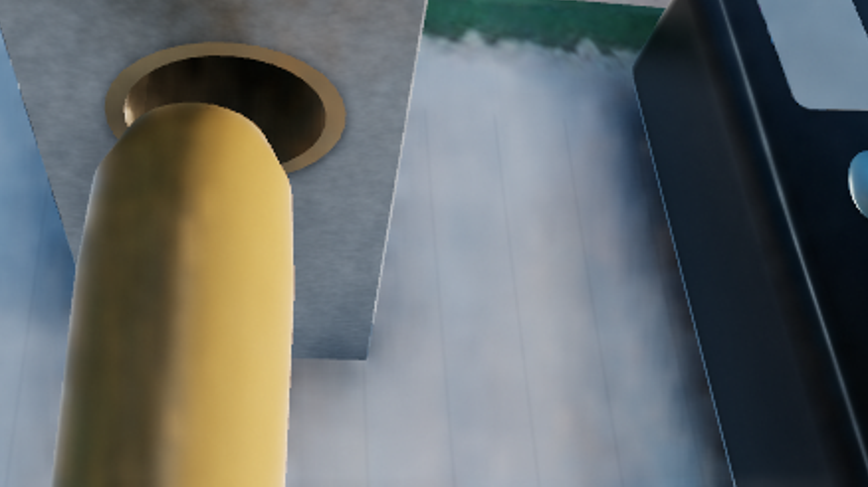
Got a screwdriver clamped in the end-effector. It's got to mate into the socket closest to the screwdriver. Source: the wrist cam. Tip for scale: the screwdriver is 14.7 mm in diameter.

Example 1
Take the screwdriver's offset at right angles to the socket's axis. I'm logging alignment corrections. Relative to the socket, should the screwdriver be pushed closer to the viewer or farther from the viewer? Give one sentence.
It should be pushed farther from the viewer.
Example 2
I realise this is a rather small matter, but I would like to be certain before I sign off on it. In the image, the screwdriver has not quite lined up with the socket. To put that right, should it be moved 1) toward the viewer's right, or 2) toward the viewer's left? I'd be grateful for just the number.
1
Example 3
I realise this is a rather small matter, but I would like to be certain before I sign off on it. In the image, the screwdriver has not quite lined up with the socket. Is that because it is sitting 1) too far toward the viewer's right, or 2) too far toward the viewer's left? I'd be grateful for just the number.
2
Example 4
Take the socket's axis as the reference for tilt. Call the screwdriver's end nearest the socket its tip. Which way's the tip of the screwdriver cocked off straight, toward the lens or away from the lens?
Away
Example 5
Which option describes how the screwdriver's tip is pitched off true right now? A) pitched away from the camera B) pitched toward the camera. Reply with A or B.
A
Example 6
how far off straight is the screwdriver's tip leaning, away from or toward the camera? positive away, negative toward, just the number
+8°
